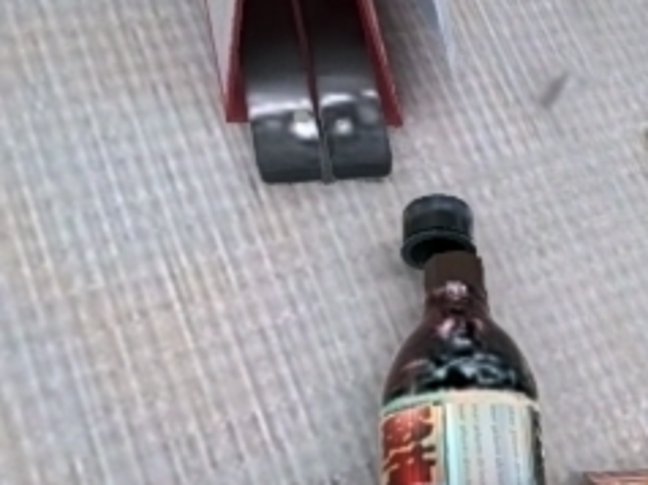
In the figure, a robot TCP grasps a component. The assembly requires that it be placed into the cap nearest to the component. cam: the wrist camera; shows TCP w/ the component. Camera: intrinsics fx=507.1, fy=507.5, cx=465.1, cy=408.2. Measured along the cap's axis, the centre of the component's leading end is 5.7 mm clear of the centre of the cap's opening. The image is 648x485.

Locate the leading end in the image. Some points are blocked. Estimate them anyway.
[454, 266]
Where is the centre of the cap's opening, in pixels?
[439, 254]
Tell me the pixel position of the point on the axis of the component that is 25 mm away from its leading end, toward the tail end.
[456, 324]
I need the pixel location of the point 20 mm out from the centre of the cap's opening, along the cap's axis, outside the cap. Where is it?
[440, 299]
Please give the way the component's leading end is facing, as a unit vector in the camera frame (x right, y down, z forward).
[-0.04, -0.97, 0.22]
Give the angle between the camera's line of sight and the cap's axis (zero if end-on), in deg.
60
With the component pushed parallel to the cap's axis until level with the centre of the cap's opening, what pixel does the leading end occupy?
[453, 254]
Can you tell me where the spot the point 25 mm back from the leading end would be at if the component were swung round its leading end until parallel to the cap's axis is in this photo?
[456, 324]
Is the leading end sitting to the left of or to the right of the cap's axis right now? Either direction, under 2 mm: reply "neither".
right
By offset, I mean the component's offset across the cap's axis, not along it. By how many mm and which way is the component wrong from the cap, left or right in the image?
6.0 mm right
